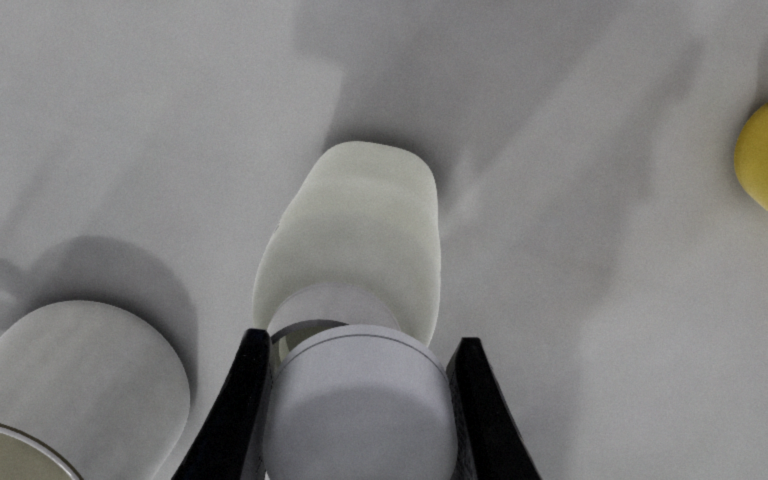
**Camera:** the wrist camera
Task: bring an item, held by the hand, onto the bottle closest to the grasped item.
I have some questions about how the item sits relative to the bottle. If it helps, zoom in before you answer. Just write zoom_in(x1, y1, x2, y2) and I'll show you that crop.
zoom_in(150, 110, 520, 480)
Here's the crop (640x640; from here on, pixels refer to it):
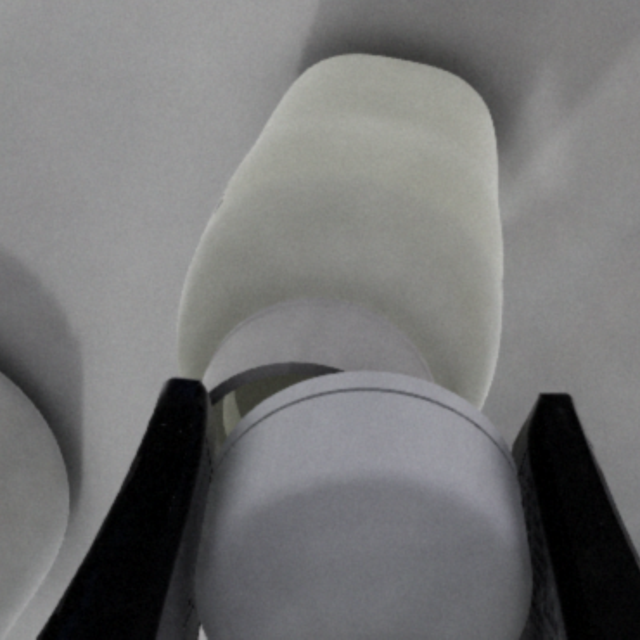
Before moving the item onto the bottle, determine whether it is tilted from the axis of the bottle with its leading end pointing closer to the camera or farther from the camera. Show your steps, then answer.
Leading end at (365, 501)
10 mm back along its center line: (364, 557)
If it were straight, that would be at (357, 550)
The difference has a component of 5.9 px farther from the camera
At about 7.12 px/mm, that's 5.9 / 7.12 = 0.8 mm
Its tail end leans asin(0.8 / 10) = 5° that way, so its leading end points closer to the camera
Answer: Closer
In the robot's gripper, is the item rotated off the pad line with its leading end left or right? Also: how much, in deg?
0 degrees
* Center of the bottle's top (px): (302, 477)
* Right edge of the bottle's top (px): (429, 503)
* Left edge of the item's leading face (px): (210, 480)
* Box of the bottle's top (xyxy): [174, 361, 429, 584]
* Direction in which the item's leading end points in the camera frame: [-0.03, -0.44, 0.90]
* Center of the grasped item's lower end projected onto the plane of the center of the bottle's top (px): (368, 481)
